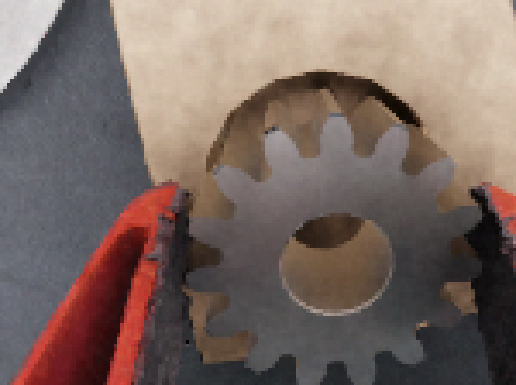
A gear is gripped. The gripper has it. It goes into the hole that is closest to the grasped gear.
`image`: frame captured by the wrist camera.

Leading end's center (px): (324, 208)
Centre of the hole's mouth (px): (322, 191)
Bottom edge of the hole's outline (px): (320, 303)
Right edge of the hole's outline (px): (443, 191)
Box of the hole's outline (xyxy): [204, 70, 442, 301]
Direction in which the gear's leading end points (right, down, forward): [0.01, -0.06, 1.00]
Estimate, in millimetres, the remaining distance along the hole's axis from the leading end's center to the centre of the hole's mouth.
Can't tell exactly when looking along the axis: probably 0 to 8 mm. A side view would settle it.
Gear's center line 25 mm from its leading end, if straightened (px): (319, 253)
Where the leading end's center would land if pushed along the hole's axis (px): (324, 203)
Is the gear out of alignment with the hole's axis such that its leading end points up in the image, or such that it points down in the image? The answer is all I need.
Up
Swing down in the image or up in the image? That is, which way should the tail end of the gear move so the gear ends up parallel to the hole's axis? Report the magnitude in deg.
Up, 4 deg
